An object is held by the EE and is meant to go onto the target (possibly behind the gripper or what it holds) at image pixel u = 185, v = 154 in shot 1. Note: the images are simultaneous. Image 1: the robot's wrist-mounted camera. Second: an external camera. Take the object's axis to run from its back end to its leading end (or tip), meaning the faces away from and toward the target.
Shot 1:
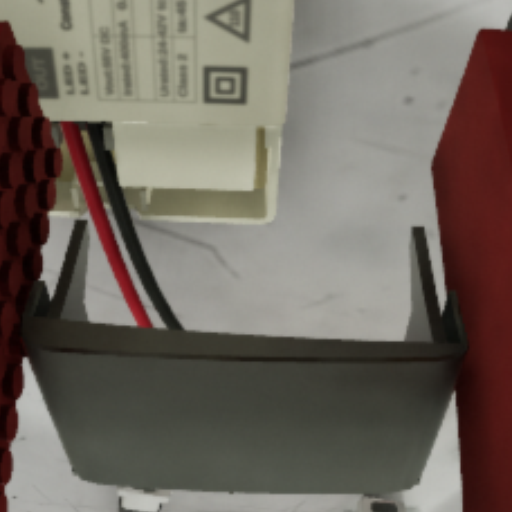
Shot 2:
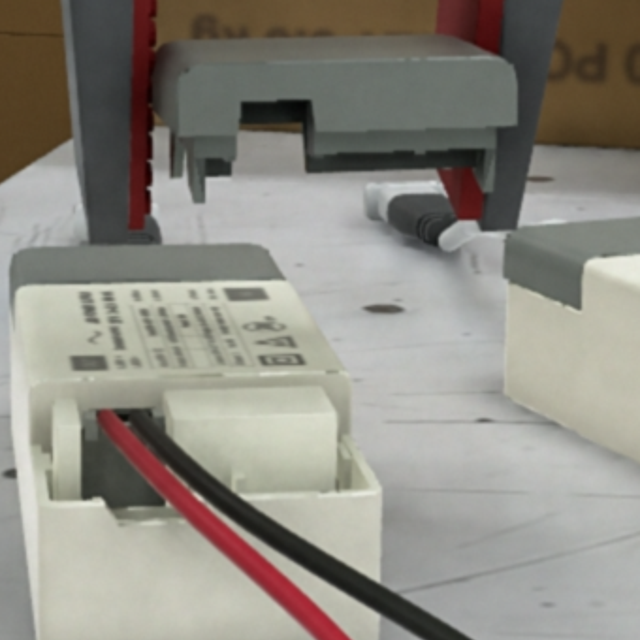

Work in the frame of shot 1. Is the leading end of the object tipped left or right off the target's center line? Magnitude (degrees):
1° right

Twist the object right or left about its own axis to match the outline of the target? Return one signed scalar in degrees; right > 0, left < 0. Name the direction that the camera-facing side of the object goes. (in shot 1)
+1

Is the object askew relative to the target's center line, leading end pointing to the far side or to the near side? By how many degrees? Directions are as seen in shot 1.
1° to the far side
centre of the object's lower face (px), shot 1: [249, 297]
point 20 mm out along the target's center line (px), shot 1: [170, 255]
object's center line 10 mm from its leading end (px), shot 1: [245, 370]
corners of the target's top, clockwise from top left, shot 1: [110, 114], [258, 117], [255, 192], [119, 188]
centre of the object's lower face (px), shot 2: [328, 188]
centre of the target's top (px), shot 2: [250, 401]
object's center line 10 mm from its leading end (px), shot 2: [328, 106]
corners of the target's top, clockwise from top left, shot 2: [162, 390], [322, 385], [339, 412], [173, 418]
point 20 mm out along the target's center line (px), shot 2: [251, 241]
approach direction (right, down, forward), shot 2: [-0.03, 0.98, 0.20]
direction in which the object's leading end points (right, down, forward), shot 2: [-0.01, 0.98, 0.19]
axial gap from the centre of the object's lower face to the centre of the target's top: 26.3 mm
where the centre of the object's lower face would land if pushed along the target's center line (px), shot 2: [326, 398]
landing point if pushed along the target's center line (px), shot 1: [252, 156]

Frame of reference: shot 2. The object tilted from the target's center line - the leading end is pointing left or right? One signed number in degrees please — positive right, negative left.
+1

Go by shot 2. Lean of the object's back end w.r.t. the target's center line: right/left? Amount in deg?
1° left
